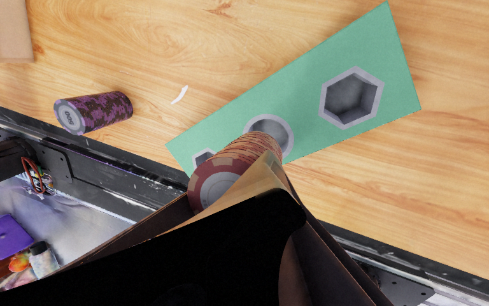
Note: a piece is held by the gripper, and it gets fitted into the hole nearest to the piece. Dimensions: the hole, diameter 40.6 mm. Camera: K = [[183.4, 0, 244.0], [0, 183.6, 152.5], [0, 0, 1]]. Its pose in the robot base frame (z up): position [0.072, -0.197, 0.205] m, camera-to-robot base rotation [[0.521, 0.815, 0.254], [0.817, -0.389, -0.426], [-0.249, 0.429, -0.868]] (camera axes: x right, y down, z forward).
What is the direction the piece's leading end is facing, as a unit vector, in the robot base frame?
[0.14, -0.10, -0.98]
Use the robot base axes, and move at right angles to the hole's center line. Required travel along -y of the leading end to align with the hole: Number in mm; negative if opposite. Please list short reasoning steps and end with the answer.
Move right ≈ 3.1 mm, along [0.77, 0.64, 0.00]
Move farther from the camera ≈ 0.9 mm, along [0.64, -0.77, 0.00]
y: 3.1 × 0.64 + 0.9 × -0.77 = 1.3 mm
=> -1.3
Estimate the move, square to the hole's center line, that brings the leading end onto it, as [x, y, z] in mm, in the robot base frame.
[3.0, 1.3, 0.0]
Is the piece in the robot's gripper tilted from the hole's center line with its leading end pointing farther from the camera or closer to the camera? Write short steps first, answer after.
If it were straight, the piece would be seen about 29° from end-on
It's seen about 20° from end-on
Its rear end leans 29 - 20 = 9° closer to the camera, so its leading end points farther from the camera
=> farther
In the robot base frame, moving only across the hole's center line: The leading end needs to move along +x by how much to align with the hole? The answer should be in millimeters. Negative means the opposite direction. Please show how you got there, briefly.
Move right ≈ 3.1 mm, along [0.77, 0.64, 0.00]
Move farther from the camera ≈ 0.9 mm, along [0.64, -0.77, 0.00]
x: 3.1 × 0.77 + 0.9 × 0.64 = 3.0 mm
=> 3.0
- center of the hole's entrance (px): (267, 139)
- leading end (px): (256, 156)
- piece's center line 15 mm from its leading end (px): (252, 162)
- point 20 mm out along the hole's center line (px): (264, 148)
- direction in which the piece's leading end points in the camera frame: [0.24, -0.27, 0.93]
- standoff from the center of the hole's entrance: 40.8 mm
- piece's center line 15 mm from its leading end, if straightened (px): (252, 166)
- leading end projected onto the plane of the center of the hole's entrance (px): (264, 137)
